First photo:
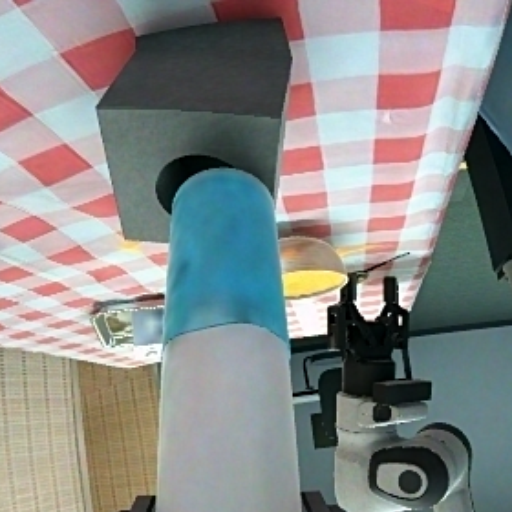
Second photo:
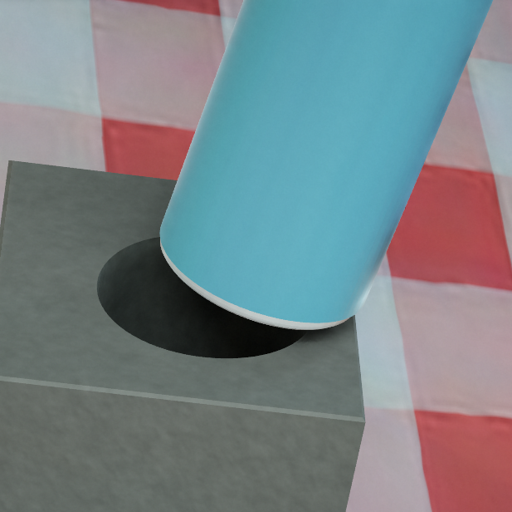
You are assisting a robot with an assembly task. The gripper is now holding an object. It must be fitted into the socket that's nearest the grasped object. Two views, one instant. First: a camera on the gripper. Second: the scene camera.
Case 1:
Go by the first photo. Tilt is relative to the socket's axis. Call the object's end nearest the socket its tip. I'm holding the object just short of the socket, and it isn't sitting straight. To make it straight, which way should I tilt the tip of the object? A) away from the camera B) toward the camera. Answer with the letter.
B

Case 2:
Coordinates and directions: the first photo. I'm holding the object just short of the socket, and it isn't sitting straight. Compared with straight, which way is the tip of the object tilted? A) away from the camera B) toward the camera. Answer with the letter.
A

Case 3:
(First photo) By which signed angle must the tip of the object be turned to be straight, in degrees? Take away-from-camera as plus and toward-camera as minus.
-5°

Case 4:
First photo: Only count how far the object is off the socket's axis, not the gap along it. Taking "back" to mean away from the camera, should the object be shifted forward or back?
back

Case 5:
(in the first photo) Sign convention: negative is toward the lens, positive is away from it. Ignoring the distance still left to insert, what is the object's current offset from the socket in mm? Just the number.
-2.5

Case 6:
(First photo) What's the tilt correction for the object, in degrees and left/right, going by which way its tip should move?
9° right

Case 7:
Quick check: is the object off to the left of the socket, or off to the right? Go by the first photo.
It's off to the right.
